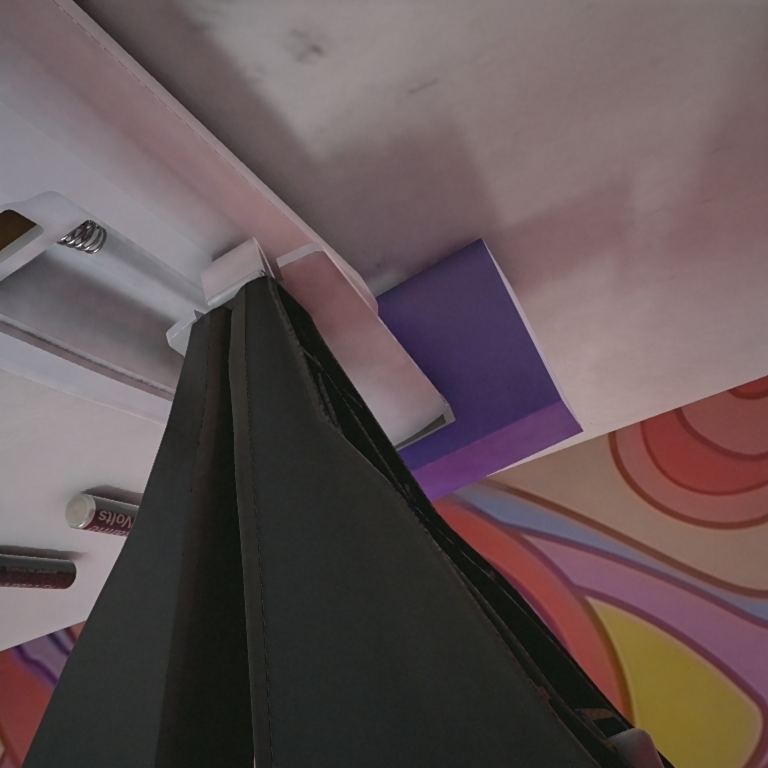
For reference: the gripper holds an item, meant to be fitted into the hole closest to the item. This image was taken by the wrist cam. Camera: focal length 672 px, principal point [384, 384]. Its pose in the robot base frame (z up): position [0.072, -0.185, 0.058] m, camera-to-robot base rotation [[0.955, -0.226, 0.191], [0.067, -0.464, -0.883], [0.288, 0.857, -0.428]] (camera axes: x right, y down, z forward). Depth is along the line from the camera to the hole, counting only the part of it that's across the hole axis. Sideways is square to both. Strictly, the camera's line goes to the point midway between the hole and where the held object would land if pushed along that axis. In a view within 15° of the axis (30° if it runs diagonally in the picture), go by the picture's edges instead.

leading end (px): [398, 437]
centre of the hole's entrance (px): [383, 439]
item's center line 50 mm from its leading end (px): [280, 328]
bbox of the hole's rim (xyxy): [324, 397, 447, 480]
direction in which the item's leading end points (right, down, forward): [0.37, 0.39, 0.84]
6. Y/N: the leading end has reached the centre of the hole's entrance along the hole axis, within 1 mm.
yes
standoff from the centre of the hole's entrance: 0.5 mm
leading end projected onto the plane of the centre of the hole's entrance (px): [399, 438]
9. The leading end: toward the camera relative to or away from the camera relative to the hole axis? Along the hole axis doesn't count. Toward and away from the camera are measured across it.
toward
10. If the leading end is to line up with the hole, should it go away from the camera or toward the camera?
away
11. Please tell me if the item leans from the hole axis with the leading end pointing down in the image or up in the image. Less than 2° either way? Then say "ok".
down
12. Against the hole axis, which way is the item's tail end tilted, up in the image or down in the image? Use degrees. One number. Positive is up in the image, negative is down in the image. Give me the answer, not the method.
6.4
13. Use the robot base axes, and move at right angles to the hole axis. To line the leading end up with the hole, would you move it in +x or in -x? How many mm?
-x, 3.1 mm
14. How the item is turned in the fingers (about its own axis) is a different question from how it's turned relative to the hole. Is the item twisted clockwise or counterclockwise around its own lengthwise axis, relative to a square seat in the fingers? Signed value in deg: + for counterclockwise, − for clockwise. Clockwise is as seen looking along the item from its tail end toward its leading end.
2.1
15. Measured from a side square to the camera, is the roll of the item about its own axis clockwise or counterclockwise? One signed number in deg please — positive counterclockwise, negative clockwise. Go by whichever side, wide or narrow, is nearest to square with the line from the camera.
-21.0
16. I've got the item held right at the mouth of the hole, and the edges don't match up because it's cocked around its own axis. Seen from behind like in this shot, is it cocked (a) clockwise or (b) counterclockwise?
b
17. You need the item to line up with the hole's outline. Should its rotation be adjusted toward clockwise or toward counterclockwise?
It should be adjusted toward clockwise.
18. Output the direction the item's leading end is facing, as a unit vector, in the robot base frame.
[0.42, -0.90, 0.08]
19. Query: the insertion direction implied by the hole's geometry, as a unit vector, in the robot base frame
[0.50, -0.87, 0.00]
